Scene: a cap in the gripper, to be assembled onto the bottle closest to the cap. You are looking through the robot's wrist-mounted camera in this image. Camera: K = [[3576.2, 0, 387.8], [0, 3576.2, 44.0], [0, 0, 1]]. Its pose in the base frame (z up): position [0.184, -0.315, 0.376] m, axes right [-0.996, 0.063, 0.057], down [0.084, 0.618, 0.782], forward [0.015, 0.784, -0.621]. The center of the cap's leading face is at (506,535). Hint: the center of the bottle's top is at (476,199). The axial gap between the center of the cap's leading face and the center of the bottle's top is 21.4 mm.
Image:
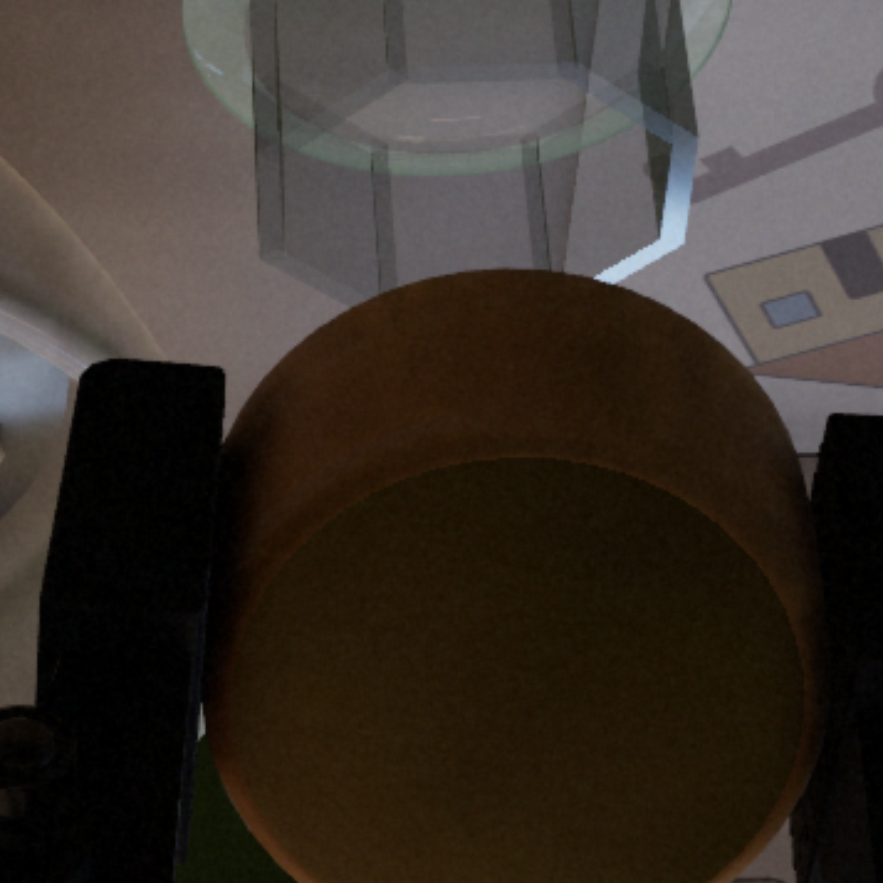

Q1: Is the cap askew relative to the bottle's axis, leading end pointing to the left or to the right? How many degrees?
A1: right, 1°

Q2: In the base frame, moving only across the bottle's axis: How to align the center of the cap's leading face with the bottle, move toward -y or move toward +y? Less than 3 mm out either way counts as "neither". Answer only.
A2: neither

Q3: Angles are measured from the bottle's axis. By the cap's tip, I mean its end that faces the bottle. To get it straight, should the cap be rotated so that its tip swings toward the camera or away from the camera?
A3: Toward the camera

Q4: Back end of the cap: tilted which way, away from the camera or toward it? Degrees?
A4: Toward the camera, 29°

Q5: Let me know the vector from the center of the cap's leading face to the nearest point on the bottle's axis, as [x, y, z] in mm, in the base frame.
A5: [0.0, -0.3, 0.0]

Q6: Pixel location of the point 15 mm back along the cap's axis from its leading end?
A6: (517,694)

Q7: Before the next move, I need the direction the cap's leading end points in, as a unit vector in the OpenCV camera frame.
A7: [0.00, -0.38, 0.92]

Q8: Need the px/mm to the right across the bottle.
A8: 17.9

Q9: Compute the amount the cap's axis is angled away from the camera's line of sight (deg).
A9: 30°

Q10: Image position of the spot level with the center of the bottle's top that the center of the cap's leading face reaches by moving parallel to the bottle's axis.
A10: (476,202)

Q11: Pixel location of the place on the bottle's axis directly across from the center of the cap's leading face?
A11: (505,532)

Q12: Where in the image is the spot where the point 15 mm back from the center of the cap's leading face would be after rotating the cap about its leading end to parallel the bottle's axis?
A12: (529,798)

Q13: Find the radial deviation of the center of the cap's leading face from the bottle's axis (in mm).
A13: 0.3 mm
